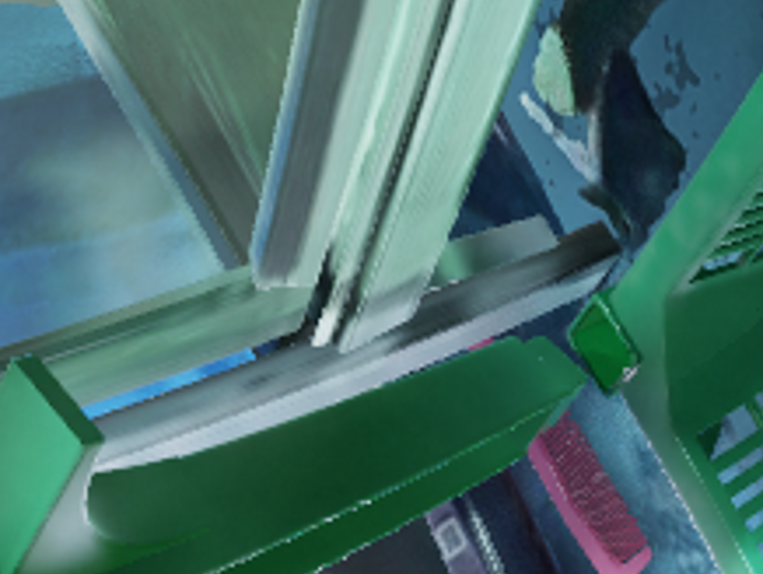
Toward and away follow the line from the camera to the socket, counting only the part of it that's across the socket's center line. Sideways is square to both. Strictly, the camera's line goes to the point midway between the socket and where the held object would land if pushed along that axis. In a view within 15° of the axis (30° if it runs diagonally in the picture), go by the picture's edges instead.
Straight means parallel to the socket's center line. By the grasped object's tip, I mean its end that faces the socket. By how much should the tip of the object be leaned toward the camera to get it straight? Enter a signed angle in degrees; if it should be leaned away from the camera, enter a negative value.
31°

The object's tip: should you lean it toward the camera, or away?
toward

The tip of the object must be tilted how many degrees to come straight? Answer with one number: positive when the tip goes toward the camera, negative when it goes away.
+31°

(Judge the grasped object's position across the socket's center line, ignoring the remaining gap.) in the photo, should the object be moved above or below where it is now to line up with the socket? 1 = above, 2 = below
1

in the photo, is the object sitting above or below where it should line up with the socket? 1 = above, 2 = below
2

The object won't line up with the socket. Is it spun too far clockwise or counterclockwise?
It's spun 11° too far counterclockwise.

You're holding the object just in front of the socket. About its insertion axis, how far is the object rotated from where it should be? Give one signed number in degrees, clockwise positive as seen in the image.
-11°
